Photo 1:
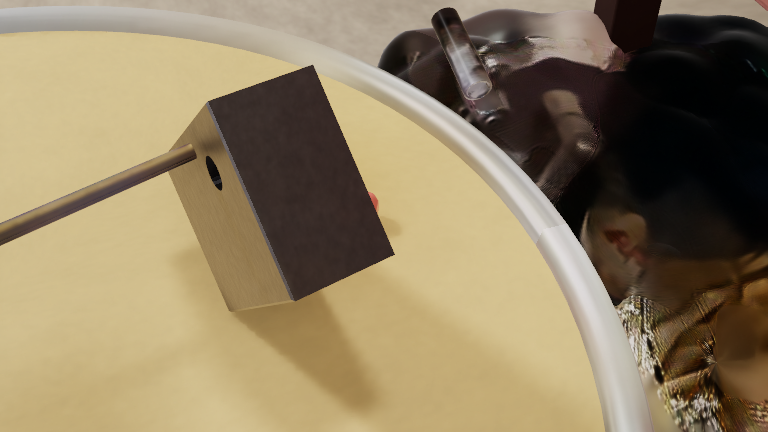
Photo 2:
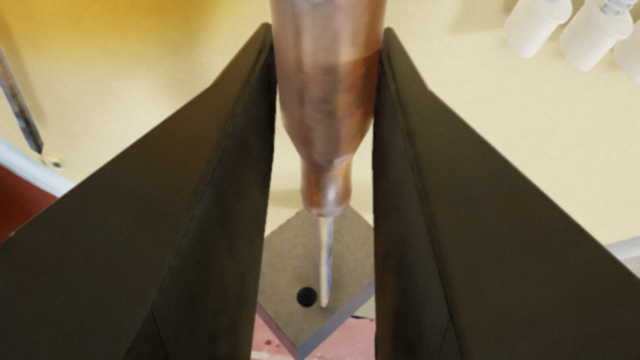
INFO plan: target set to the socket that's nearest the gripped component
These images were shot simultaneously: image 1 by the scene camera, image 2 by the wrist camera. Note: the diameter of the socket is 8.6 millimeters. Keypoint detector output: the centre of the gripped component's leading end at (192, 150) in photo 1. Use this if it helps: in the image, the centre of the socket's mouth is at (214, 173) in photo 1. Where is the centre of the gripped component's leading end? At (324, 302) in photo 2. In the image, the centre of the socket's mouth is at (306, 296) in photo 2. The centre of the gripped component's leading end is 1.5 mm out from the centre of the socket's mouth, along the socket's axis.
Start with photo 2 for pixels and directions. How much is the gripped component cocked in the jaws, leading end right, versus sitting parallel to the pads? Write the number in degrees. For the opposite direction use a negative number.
0
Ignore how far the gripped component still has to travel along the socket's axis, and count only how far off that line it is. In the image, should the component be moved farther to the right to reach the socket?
No
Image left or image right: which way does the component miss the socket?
Image right
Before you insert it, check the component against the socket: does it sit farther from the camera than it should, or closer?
Closer
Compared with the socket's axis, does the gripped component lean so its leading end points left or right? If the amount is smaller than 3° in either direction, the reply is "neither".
neither
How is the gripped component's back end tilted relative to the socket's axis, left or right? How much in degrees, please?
0°
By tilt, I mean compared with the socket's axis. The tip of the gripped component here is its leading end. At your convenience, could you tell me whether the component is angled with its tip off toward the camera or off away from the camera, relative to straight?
Toward
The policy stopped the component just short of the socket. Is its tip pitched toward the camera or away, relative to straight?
Its tip is pitched toward the camera.
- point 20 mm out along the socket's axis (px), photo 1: (131, 204)
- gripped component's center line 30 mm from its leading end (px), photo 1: (69, 204)
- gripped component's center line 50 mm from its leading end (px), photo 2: (325, 241)
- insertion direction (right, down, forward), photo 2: [-0.01, 0.55, 0.83]
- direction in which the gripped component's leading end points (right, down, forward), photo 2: [0.00, 0.60, 0.80]
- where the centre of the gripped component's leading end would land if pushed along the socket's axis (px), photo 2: (324, 303)
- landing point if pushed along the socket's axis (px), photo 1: (198, 148)
